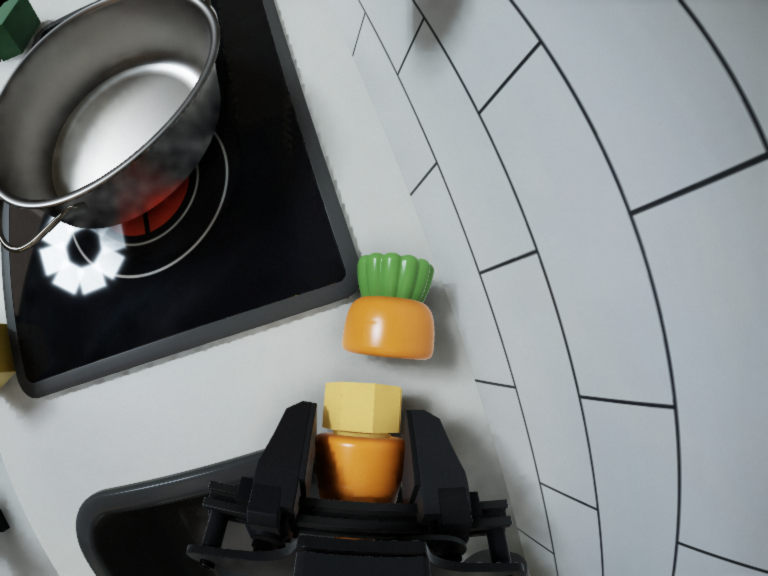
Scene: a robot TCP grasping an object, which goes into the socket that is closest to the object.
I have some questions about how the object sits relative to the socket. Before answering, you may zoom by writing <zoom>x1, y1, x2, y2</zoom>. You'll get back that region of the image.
<zoom>240, 300, 450, 510</zoom>
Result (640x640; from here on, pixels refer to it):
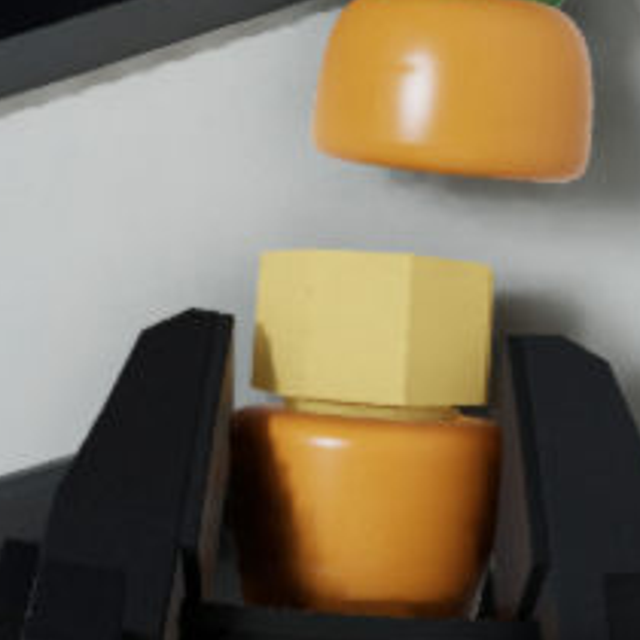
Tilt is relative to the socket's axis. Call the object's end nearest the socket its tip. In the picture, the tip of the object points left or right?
left
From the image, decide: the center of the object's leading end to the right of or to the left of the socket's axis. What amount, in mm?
left, 7.5 mm
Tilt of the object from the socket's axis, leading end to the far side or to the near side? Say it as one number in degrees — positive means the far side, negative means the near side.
12
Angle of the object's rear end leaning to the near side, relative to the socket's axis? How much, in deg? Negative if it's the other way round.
12
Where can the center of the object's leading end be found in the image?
(380, 263)
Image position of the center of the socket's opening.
(447, 169)
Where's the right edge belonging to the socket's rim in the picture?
(563, 180)
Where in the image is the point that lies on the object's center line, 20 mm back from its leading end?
(370, 414)
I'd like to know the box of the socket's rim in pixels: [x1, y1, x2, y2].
[331, 157, 564, 181]
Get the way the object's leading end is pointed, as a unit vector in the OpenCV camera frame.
[0.05, -0.93, 0.36]
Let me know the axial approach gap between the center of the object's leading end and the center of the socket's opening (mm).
13.2 mm
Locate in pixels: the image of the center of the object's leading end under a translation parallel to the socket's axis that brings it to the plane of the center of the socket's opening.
(390, 164)
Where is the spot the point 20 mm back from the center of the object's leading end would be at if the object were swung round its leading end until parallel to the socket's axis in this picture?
(365, 409)
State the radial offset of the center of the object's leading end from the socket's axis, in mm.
7.5 mm
